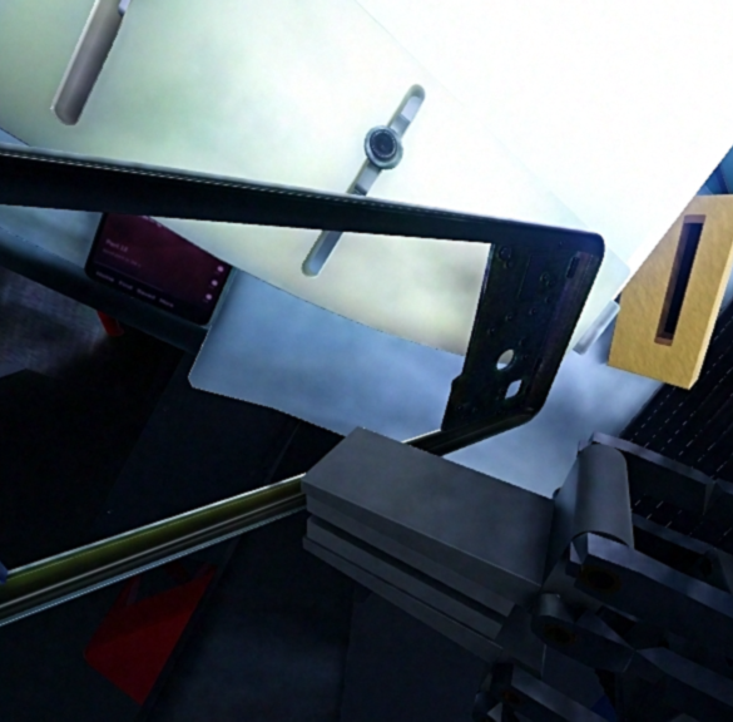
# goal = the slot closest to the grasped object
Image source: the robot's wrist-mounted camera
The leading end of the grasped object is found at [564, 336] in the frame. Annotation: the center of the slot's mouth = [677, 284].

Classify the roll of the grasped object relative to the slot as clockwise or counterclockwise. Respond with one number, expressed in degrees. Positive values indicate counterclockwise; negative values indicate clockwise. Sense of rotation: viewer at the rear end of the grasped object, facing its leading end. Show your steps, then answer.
Across its leading end, its midline runs from [537, 406] to [600, 247]
Matched to the slot, that would run from [550, 415] to [580, 243]
So it's rolled about 13° clockwise
Answer: -13

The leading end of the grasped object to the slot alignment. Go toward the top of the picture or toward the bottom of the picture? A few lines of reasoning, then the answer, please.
Leading end at [564, 336], slot at [677, 284]
Gap along the axis ≈ 174.9 mm
Pushed straight in, it lands at [682, 288]
Its miss has a component of 4.2 px toward the bottom of the picture
Scale that way ≈ 1.38 px/mm
Offset = 4.2 / 1.38 = 3.0 mm
Answer: up

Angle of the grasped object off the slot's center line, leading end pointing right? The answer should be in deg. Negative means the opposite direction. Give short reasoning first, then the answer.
Leading end at [564, 336]
50 mm back along its center line: [464, 354]
If it were straight, that would be at [479, 371]
The difference has a component of 16.8 px left
At about 2.53 px/mm, that's 16.8 / 2.53 = 6.6 mm
Its rear end leans asin(6.6 / 50) = 8° that way, so its leading end points right
Answer: +8

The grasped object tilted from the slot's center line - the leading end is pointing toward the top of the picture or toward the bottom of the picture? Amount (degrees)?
down, 4°
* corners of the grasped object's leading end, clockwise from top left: [592, 244], [607, 250], [542, 410], [532, 401]
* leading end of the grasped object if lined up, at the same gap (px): [556, 327]
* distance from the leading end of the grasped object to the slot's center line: 5.0 mm
